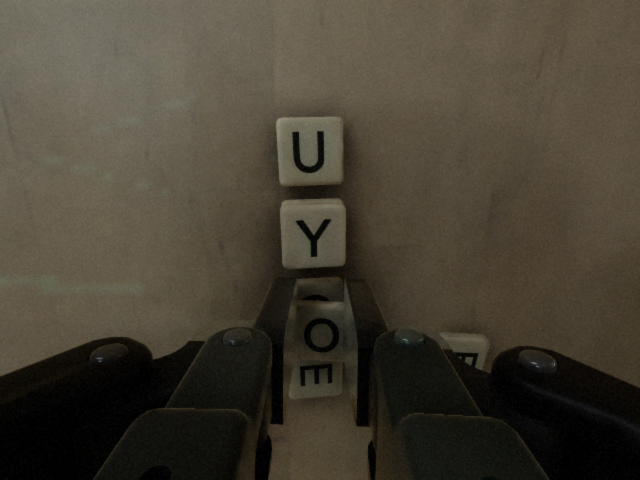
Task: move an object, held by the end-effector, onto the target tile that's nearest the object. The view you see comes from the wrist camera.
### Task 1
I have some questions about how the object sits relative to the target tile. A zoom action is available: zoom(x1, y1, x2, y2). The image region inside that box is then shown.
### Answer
zoom(240, 250, 390, 400)
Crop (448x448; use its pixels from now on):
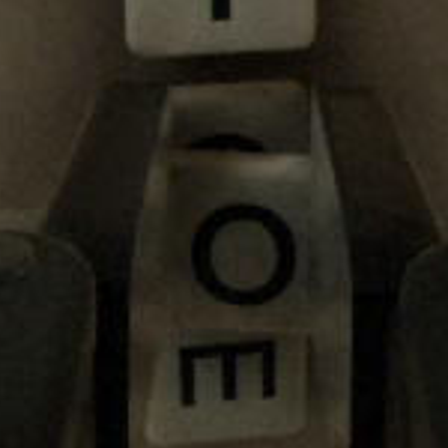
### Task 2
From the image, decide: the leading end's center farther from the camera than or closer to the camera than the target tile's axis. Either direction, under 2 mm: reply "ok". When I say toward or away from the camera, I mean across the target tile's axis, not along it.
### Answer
farther
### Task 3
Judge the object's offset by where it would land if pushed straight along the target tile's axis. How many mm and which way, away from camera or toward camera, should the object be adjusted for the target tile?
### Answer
5.2 mm toward the camera.
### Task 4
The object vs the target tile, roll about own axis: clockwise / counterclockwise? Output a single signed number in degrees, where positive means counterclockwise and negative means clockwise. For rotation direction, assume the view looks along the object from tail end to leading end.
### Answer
-2.9
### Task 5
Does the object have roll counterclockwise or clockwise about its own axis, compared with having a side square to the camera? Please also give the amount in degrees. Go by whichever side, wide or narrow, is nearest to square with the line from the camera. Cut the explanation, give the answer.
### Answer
3.1 deg counterclockwise
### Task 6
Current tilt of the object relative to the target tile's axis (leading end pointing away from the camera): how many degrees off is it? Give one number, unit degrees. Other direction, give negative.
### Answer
3.2
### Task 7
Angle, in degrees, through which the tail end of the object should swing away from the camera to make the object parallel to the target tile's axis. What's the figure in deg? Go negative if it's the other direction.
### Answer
3.2
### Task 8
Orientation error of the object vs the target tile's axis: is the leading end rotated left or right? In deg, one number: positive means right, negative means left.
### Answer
9.5
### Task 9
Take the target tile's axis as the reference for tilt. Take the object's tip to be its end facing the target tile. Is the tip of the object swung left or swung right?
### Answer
It's swung right.
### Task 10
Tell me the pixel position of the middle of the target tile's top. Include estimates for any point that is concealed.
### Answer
(223, 179)
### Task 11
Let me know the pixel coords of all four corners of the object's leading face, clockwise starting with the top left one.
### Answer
(155, 146), (336, 155), (326, 315), (154, 305)
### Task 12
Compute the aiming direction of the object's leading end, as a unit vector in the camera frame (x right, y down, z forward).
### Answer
[0.05, -0.24, 0.97]
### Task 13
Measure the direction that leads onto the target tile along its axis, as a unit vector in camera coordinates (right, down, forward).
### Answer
[-0.12, -0.26, 0.96]
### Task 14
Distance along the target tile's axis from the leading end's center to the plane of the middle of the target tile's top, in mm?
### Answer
2.9 mm
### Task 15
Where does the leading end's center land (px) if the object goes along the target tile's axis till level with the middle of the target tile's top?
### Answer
(239, 219)
